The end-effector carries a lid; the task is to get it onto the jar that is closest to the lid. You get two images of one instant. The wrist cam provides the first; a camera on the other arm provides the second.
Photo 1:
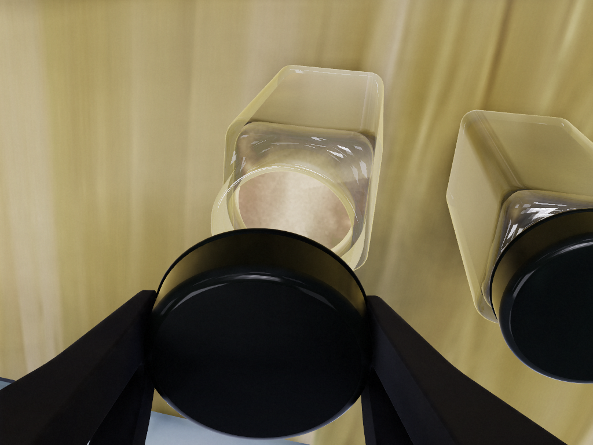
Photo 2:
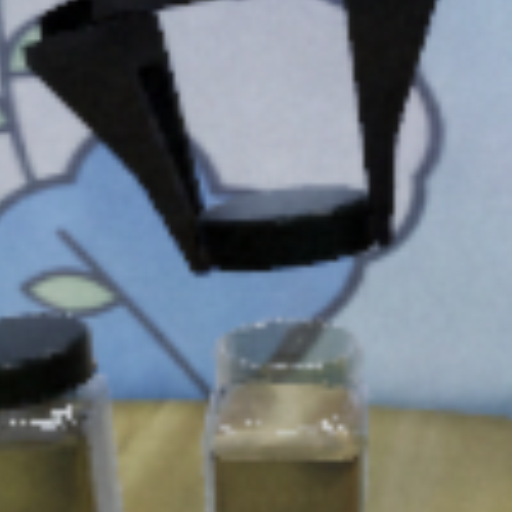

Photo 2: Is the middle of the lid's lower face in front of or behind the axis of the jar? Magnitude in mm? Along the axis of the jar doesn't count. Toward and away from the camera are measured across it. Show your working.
Photo 2: leading end at (290, 249), jar at (287, 341)
Photo 1: leading end at (262, 319), jar at (286, 235)
Let g be the gap along the axis, d the offset away from photo 2's camera, and s the offset to the right in photo 2
s ≈ 1.1 mm
In photo 2 it looks 25.5 mm out along the axis: 0.93 g + 0.37 d = 25.5
In photo 1 it looks 17.8 mm out along the axis: 0.48 g + 0.83 d + 0.27 s = 17.8
Solving: g = 24.7 mm, d = 6.8 mm
=> Behind, 6.8 mm
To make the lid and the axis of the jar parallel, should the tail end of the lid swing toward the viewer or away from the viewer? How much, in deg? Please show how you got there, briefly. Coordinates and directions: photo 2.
If it were straight, the lid would be seen about 73° from end-on
It's seen about 76° from end-on
Its tail end leans 76 - 73 = 3° away from the viewer, so its leading end points toward the viewer
=> Toward, 3°
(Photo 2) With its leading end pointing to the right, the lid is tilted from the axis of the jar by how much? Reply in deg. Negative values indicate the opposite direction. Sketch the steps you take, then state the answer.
Leading end at (290, 249)
10 mm back along its center line: (284, 214)
If it were straight, that would be at (289, 214)
The difference has a component of 5.0 px to the left
At about 4.15 px/mm, that's 5.0 / 4.15 = 1.2 mm
Its tail end leans asin(1.2 / 10) = 7° that way, so its leading end points to the right
=> 7
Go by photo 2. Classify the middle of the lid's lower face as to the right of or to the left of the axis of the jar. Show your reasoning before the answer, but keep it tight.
Leading end at (290, 249), jar at (287, 341)
Gap along the axis ≈ 24.8 mm
Pushed straight on, it lands at (291, 332)
Its miss has a component of 4.4 px to the right
Scale that way ≈ 3.94 px/mm
Offset = 4.4 / 3.94 = 1.1 mm
=> Right
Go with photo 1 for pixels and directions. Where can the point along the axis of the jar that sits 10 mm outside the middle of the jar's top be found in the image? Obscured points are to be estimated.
(279, 255)
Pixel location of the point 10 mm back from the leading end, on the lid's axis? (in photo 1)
(258, 353)
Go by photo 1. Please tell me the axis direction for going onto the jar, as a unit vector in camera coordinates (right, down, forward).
[0.14, -0.43, 0.89]
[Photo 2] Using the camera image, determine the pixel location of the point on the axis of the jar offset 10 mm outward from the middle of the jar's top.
(286, 307)
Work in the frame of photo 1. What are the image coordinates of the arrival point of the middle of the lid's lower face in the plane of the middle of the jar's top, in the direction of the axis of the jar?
(282, 259)
